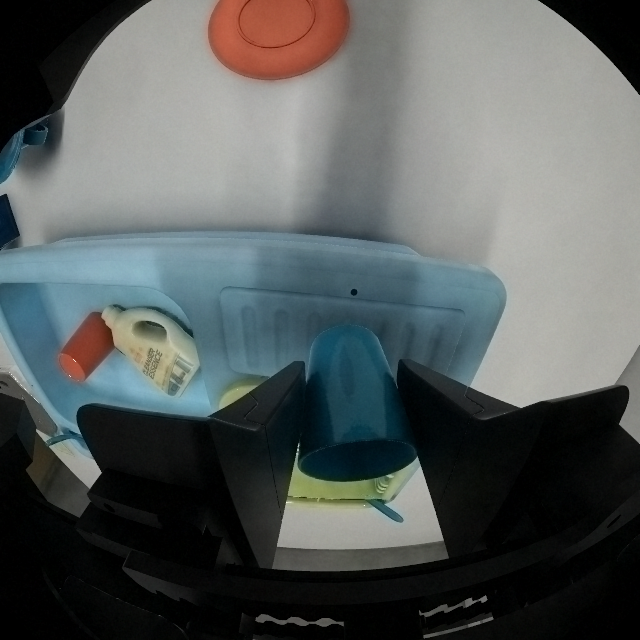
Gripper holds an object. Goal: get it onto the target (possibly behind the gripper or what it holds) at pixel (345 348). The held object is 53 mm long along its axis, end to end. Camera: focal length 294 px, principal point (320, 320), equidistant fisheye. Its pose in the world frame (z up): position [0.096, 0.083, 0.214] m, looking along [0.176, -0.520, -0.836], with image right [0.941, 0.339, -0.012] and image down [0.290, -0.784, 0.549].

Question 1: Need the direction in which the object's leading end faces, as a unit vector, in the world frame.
[-0.09, 0.12, -0.99]

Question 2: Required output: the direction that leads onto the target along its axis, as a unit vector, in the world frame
[0.00, 0.00, -1.00]
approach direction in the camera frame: [0.01, -0.55, 0.84]

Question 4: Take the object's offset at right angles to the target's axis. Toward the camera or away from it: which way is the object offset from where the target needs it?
Toward

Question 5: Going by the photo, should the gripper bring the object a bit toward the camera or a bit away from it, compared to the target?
A bit away from the camera, 9.0 mm.

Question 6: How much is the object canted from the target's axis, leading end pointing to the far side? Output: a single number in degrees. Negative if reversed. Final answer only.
-8

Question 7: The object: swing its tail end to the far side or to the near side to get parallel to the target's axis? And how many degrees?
8 degrees to the near side
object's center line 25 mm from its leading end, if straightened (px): (348, 391)

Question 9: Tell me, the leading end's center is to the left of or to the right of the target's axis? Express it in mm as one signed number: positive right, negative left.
-0.1

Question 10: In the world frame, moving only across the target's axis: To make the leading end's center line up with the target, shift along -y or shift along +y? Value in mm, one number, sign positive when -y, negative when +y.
+8.0

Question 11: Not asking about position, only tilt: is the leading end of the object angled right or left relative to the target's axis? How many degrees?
2 degrees left
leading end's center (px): (345, 349)

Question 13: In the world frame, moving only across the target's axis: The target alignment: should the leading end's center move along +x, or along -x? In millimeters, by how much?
4.1 mm +x
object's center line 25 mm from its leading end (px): (351, 396)
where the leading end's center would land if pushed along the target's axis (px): (343, 333)

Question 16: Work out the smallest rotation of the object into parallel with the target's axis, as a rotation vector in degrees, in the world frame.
[-7, -5, 0]
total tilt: 9 degrees
